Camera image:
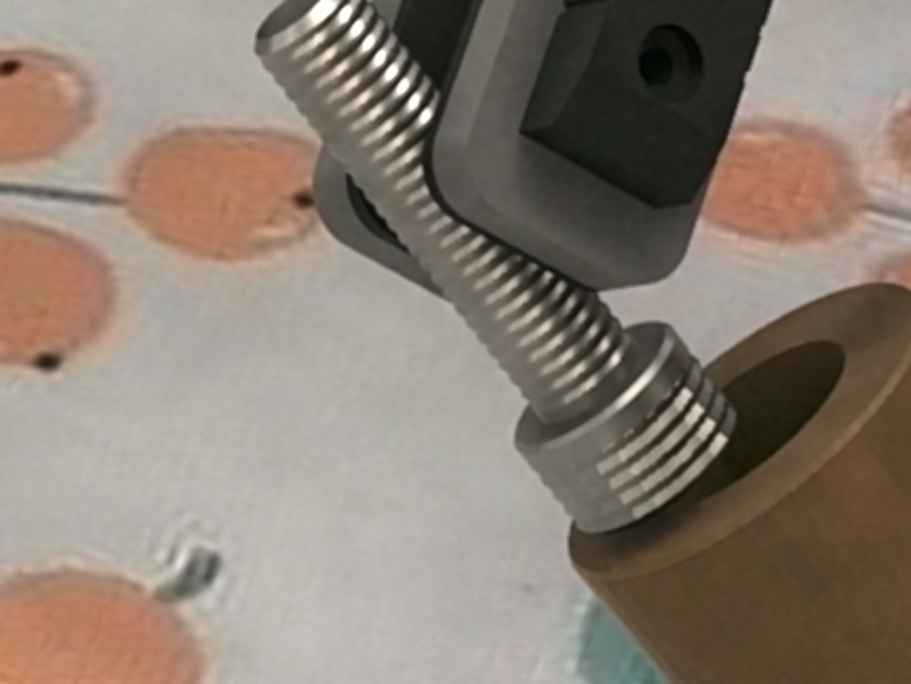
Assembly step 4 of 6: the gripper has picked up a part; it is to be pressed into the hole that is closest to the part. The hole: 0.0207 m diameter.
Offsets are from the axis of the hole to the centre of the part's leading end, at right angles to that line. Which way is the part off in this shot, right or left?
It's off to the left.
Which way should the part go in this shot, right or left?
It should go right.
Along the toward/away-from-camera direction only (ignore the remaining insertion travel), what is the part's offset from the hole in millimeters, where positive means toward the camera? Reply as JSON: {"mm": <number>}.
{"mm": 1.8}
